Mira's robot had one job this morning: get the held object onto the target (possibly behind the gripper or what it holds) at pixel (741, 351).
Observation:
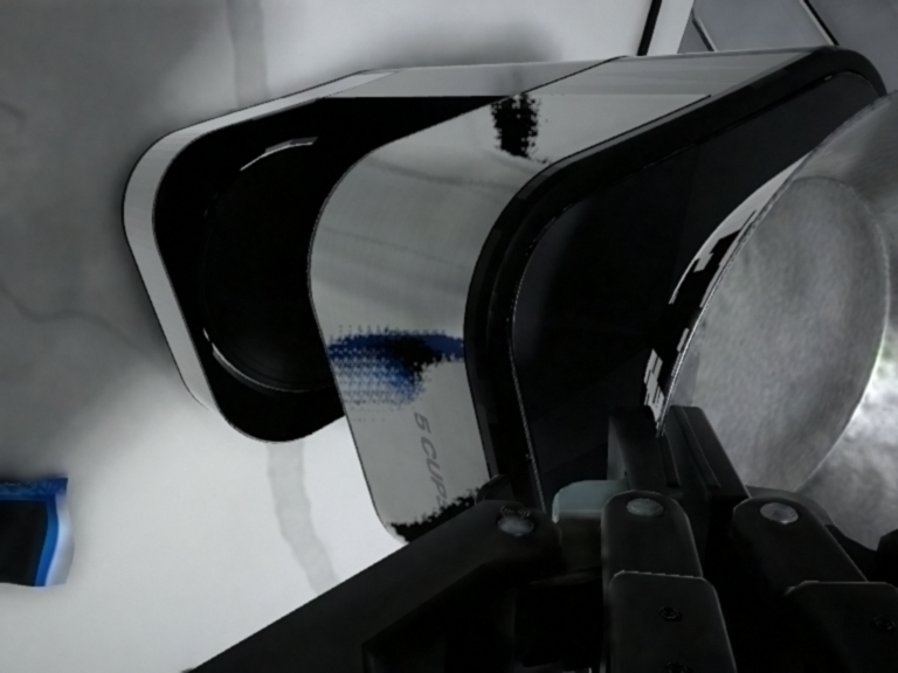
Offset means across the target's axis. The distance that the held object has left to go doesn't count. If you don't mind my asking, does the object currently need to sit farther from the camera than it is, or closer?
farther

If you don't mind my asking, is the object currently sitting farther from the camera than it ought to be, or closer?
closer

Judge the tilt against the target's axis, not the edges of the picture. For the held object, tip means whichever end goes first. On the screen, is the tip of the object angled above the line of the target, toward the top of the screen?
Yes

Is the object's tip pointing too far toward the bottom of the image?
No

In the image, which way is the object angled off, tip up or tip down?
Tip up
